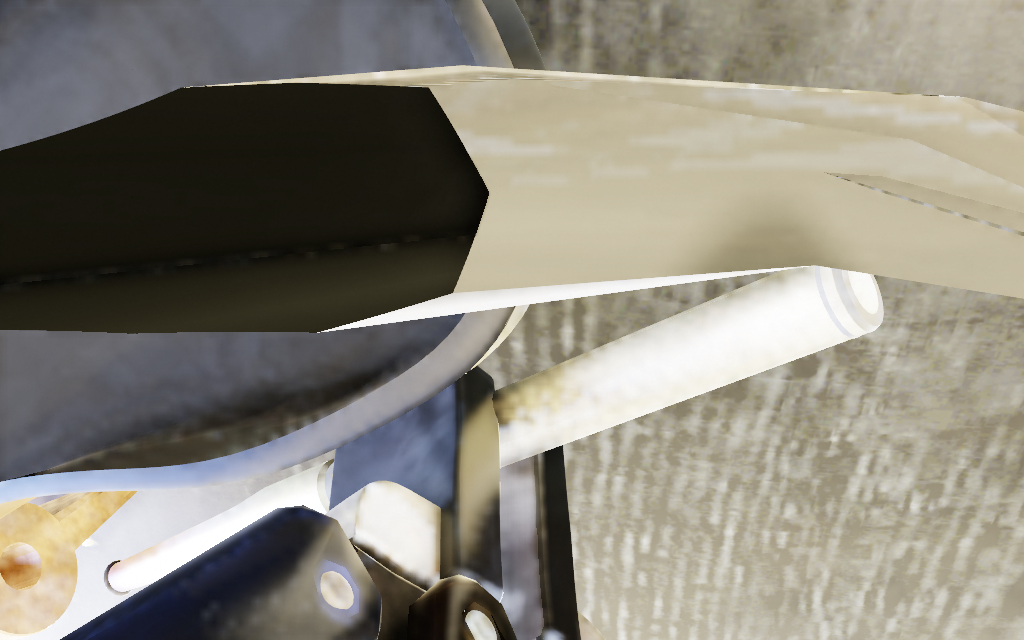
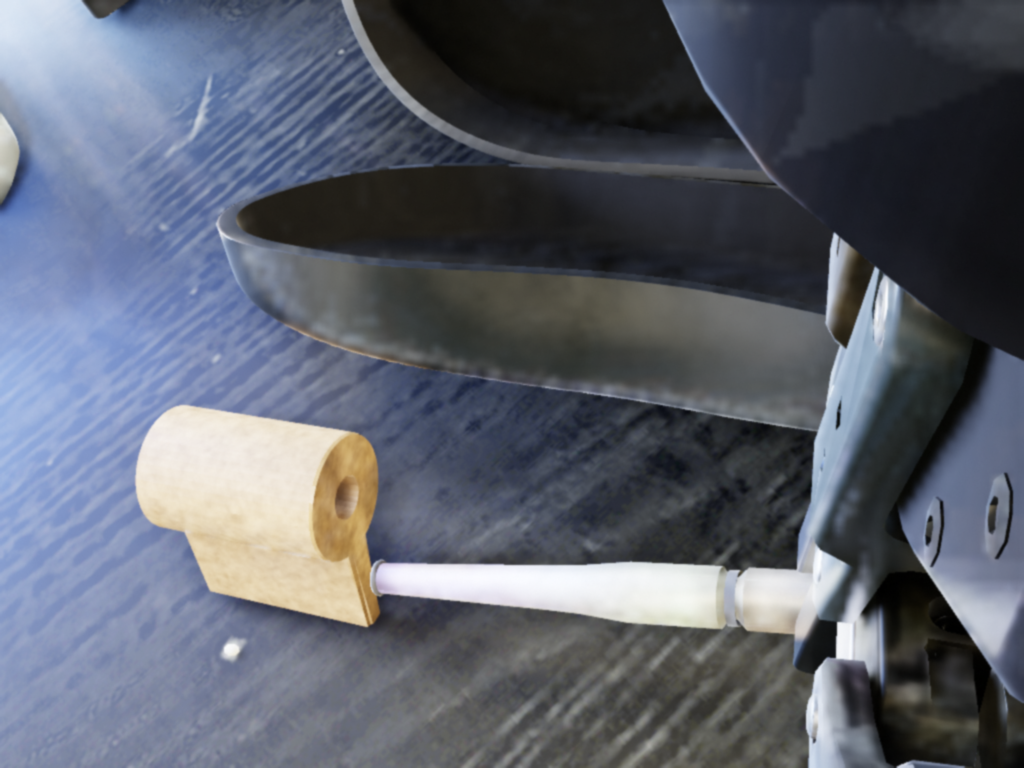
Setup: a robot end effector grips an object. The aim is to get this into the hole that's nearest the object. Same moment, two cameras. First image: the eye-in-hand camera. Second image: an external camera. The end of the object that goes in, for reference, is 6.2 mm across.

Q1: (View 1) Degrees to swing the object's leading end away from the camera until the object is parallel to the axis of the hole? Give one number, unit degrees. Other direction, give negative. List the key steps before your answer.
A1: Leading end at (118, 578)
50 mm back along its center line: (303, 506)
If it were straight, that would be at (336, 507)
The difference has a component of 28.0 px nearer to the camera
At about 4.42 px/mm, that's 28.0 / 4.42 = 6.3 mm
Its rear end leans asin(6.3 / 50) = 7° that way, so its leading end points further from the camera
=> -7
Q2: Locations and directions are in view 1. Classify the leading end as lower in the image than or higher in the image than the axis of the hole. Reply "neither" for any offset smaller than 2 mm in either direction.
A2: Lower
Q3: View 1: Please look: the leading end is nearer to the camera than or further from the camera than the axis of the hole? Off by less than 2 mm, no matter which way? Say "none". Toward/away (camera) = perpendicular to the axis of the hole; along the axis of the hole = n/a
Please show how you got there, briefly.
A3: View 1: leading end at (118, 578), hole at (20, 566)
View 2: leading end at (378, 577), hole at (346, 497)
Let g be the gap along the axis, d the offset away from view 1's camera, and s the offset downward in view 1
s ≈ 7.3 mm
In view 1 it looks 13.9 mm out along the axis: 0.6 g + 0.8 d - 0.02 s = 13.9
In view 2 it looks 7.8 mm out along the axis: 0.88 g + 0.21 d - 0.43 s = 7.8
Solving: g = 10.0 mm, d = 10.0 mm
=> Further
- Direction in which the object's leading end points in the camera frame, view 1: [-0.74, 0.34, 0.58]
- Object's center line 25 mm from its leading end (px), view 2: (514, 586)
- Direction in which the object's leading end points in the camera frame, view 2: [-0.93, 0.01, 0.37]
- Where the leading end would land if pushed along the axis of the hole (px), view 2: (327, 567)
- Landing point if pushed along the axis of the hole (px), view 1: (81, 590)
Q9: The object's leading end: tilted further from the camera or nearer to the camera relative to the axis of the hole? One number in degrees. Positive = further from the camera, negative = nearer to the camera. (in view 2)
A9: 2
